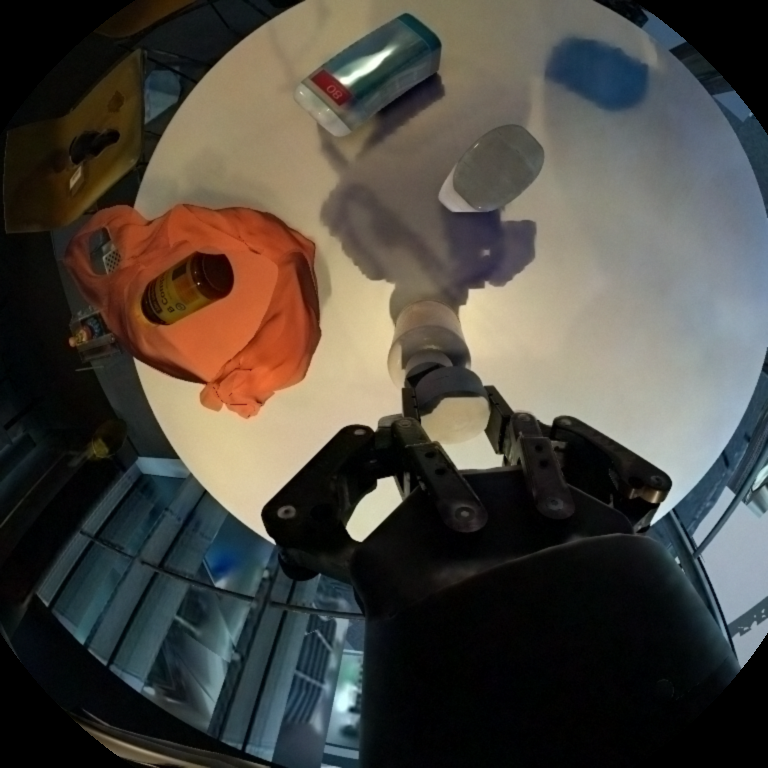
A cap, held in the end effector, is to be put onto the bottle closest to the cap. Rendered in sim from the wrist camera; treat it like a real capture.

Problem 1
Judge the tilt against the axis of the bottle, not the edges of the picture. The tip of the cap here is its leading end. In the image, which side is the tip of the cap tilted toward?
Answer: Left
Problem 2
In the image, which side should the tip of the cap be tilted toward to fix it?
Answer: Right
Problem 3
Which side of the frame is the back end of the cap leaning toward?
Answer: Right
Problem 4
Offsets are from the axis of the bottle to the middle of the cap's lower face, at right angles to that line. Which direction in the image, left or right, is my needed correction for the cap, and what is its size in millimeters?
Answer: Left, 10.4 mm
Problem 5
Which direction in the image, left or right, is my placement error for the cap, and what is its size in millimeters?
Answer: Right, 10.4 mm
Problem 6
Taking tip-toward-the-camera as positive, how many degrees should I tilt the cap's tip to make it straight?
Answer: -10 degrees
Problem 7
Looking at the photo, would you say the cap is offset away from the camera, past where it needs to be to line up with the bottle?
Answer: No
